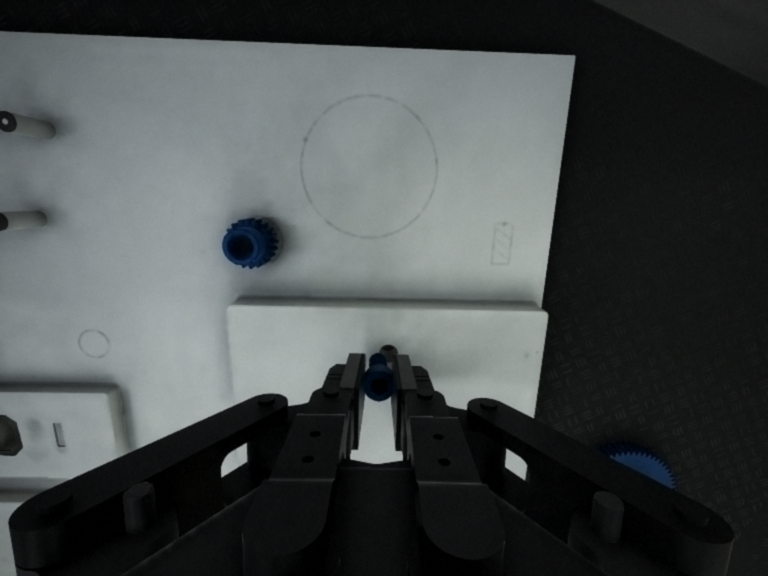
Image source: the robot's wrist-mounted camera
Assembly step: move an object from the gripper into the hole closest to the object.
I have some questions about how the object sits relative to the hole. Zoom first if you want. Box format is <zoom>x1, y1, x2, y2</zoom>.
<zoom>320, 330, 420, 430</zoom>
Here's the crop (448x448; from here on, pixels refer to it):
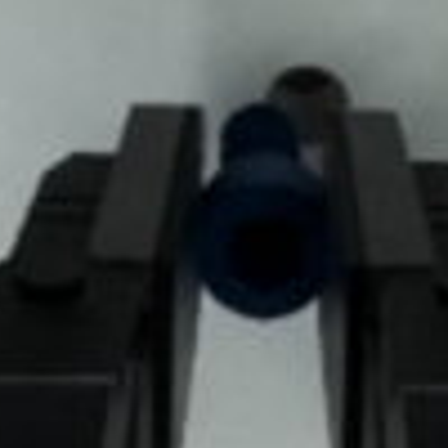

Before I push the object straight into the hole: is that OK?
Not yet. Tilt the object's rear end 5° further from the camera, pivoting on its leading end. Shift the object 5 mm to the right and 2 mm nearer to the camera. Then push it straight in.
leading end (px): (259, 139)
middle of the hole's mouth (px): (306, 106)
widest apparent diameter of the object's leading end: 79 px
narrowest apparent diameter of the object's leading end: 75 px
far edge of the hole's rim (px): (308, 146)
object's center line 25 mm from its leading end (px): (264, 234)
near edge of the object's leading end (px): (256, 100)
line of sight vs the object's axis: 20°
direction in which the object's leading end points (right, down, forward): [-0.04, -0.15, 0.99]
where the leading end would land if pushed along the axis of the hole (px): (258, 129)
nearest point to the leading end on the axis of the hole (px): (307, 115)
